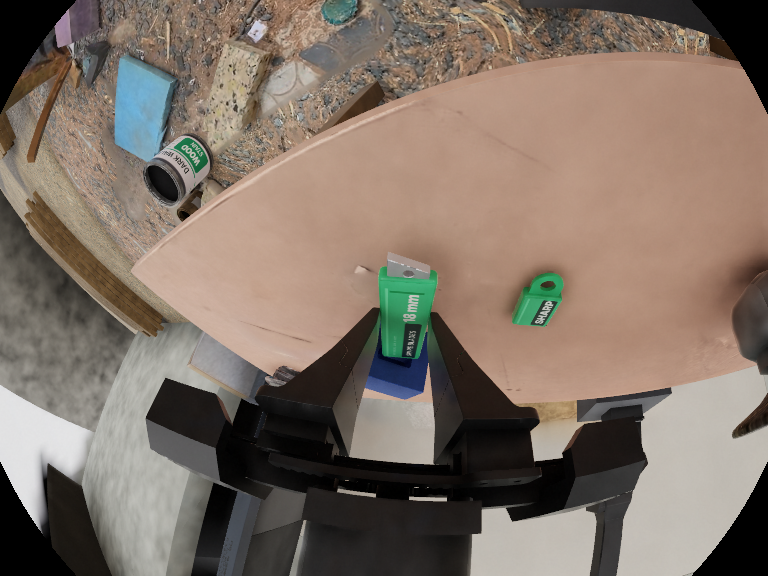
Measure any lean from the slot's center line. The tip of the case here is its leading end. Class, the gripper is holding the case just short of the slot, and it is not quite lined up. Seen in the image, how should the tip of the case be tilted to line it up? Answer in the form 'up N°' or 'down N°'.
up 3°

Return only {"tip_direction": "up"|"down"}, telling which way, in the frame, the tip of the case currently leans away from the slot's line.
{"tip_direction": "down"}

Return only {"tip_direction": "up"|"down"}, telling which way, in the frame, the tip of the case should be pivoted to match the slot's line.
{"tip_direction": "up"}

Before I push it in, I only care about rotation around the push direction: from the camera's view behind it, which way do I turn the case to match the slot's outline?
Clockwise

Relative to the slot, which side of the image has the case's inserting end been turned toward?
Right

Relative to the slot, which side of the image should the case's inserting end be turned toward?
Left
